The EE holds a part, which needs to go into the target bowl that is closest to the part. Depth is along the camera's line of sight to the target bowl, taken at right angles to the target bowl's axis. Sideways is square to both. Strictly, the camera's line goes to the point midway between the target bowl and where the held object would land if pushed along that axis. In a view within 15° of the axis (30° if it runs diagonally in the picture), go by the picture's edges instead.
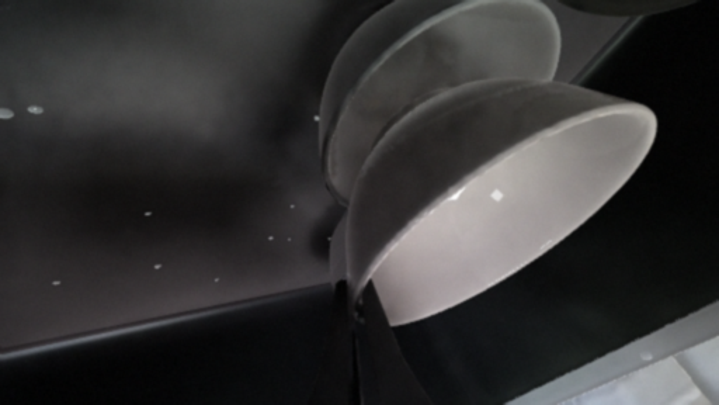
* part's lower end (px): [422, 141]
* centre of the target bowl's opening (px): [444, 129]
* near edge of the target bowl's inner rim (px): [392, 55]
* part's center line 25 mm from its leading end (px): [455, 183]
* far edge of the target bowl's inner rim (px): [473, 171]
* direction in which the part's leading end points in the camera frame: [-0.43, -0.74, 0.52]
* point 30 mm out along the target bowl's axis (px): [484, 180]
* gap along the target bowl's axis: 3 mm
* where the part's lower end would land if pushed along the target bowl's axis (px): [419, 136]
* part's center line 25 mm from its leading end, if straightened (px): [455, 184]
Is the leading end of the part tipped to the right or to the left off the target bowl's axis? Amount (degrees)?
left, 1°
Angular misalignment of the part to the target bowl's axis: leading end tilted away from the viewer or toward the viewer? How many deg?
away, 1°
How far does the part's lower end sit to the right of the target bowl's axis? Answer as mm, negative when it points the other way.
-10
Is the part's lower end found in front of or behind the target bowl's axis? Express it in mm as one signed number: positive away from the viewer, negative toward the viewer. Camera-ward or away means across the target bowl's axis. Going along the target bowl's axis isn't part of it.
-8
